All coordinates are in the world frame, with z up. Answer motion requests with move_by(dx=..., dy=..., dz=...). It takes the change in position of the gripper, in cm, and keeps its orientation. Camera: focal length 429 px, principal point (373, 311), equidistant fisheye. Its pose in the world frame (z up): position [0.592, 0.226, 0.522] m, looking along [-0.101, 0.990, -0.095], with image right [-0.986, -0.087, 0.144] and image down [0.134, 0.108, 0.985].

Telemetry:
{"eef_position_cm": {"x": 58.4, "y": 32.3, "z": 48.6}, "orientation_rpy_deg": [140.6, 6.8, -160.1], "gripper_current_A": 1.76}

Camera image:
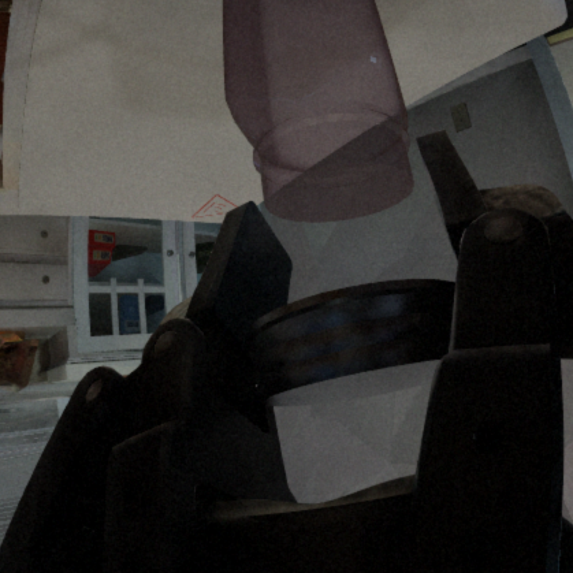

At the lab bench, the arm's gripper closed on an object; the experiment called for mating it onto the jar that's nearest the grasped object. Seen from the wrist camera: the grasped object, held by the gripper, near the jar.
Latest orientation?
[140.6, 6.8, -160.1]
